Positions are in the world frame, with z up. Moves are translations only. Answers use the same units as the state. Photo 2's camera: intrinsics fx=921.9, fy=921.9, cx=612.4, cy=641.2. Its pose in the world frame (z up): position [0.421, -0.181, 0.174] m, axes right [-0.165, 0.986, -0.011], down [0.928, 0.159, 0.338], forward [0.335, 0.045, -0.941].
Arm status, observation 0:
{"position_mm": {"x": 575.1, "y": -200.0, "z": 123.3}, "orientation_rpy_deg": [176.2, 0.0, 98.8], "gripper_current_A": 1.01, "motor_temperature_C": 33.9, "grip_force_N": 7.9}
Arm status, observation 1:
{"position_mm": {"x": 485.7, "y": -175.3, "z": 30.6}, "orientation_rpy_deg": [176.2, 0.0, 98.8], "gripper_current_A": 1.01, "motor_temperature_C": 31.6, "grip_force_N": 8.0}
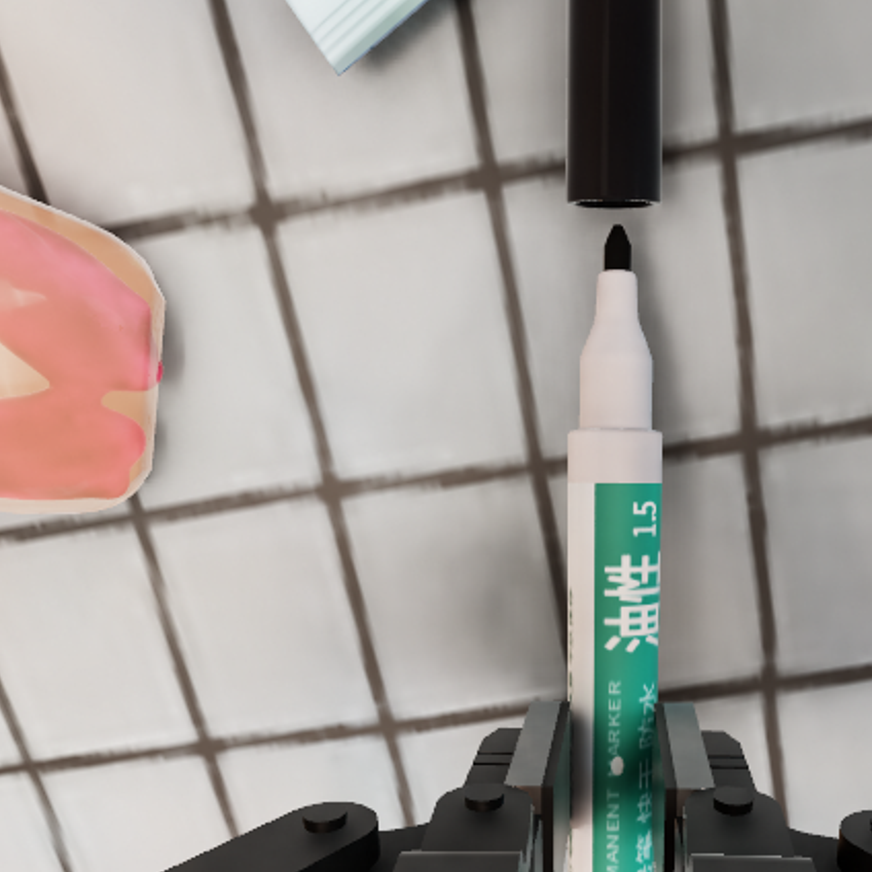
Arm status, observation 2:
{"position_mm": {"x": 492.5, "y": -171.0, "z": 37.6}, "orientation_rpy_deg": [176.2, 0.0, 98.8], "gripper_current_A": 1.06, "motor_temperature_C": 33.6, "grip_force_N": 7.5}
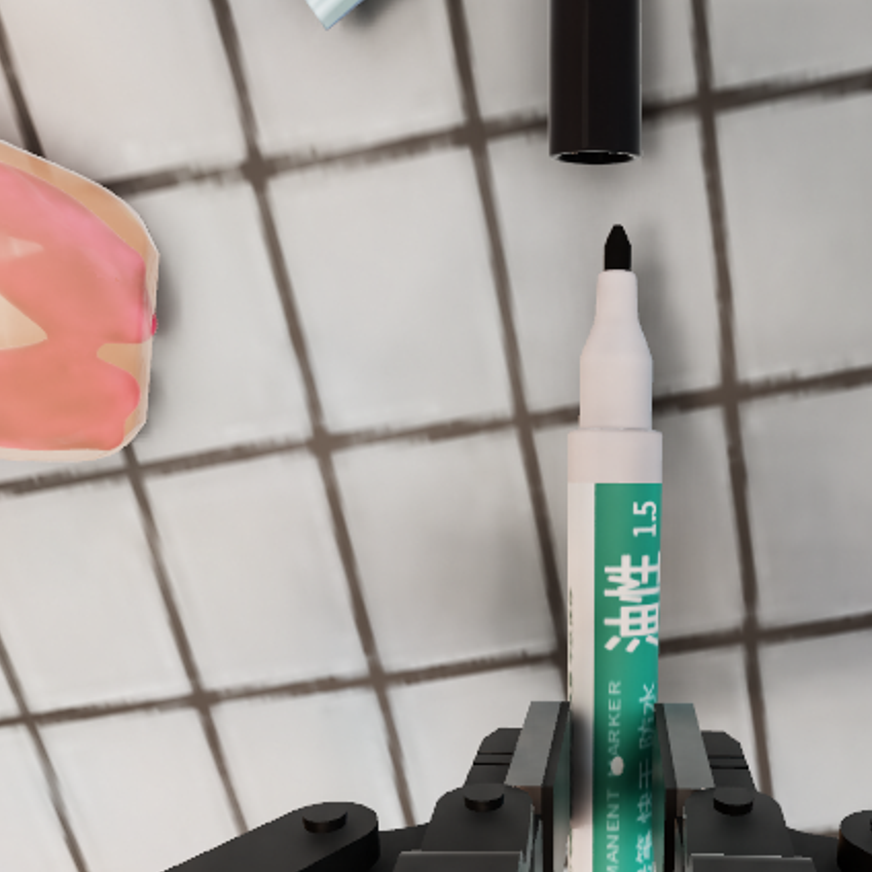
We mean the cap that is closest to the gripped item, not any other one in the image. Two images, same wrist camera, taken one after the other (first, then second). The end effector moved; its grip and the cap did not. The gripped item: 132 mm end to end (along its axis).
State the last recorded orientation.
[176.2, 0.0, 98.8]
